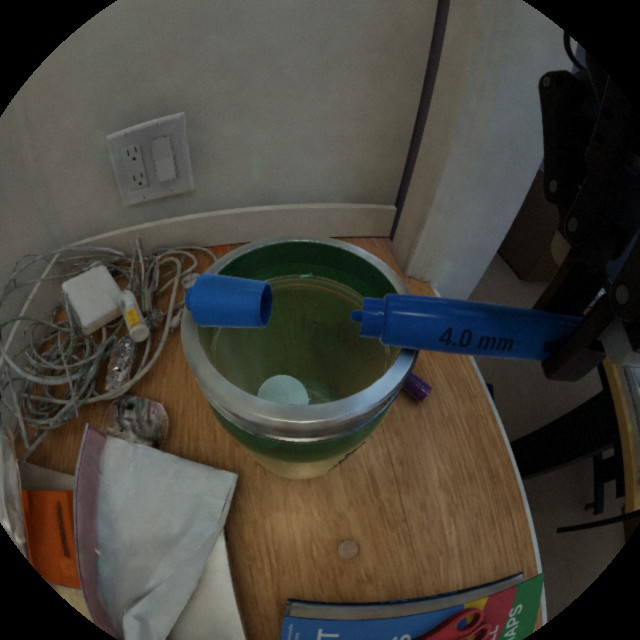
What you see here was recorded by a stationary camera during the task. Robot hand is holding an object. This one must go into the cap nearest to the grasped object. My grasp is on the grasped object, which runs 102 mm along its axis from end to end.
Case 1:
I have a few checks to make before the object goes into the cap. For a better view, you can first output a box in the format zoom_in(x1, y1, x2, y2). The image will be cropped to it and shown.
zoom_in(230, 140, 520, 430)
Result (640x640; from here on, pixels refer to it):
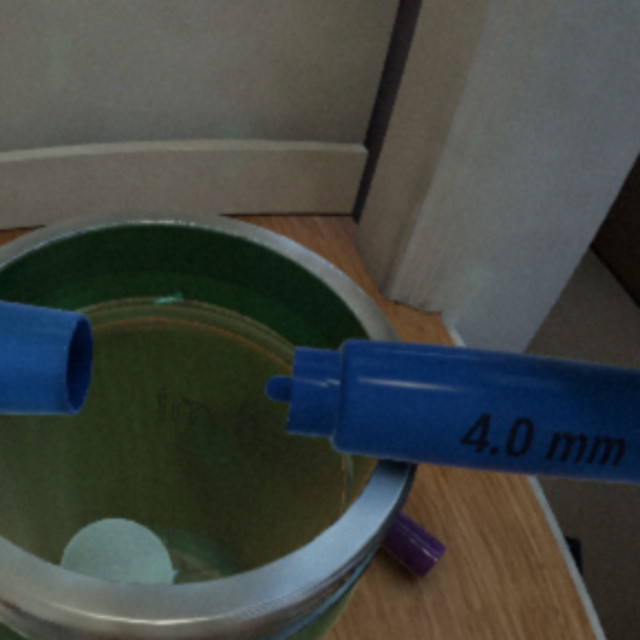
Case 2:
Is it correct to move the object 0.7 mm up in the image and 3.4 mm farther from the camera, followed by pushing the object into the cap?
Not yet. That move goes the wrong way. Swing the object's rear end 5 degrees farther from the camera, pivoting on its leading end. Shift the object 0.7 mm up in the image and 3.4 mm closer to the camera. Then slide it straight in.
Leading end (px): (264, 387)
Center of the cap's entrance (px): (80, 364)
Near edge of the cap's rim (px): (66, 363)
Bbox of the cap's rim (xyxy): [66, 318, 92, 410]
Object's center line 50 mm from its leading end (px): (585, 420)
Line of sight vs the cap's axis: 74 degrees
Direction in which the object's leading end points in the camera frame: [-0.98, -0.10, 0.15]
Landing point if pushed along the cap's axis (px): (85, 370)
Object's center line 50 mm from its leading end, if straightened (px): (571, 418)
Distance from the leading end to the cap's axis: 3.5 mm
